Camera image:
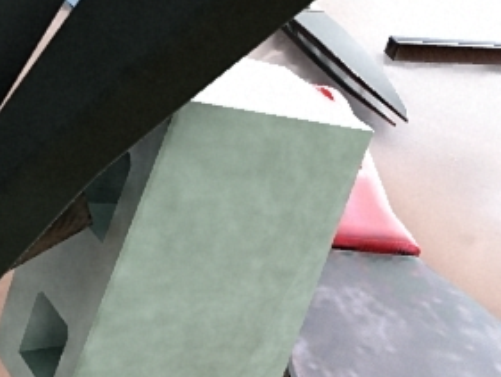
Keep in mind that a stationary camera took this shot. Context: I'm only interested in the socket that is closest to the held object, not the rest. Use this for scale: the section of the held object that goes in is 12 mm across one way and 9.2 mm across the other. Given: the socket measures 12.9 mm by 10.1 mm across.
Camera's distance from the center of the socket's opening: 9.3 cm
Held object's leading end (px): (67, 173)
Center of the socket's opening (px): (98, 181)

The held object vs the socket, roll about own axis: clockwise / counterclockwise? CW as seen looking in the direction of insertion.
Clockwise

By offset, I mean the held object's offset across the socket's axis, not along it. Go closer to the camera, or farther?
Closer.

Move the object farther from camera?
No
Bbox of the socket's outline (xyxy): [67, 118, 134, 244]
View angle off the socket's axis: 56.0°

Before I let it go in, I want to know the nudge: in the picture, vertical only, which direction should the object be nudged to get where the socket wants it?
Down

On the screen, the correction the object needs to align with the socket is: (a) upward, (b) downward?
(b) downward
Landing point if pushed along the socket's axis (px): (93, 174)

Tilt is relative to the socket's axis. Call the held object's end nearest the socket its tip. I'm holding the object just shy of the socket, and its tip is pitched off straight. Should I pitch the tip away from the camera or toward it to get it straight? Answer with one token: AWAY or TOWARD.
AWAY

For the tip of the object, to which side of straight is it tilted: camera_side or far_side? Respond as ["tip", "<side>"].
["tip", "camera_side"]
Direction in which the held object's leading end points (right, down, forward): [0.81, -0.50, 0.31]
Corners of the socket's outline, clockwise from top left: (94, 118), (134, 157), (102, 244), (67, 202)

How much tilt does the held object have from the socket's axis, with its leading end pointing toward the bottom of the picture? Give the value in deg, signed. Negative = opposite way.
-29.5

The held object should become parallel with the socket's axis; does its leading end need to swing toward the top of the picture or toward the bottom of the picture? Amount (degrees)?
Down, 29.5°
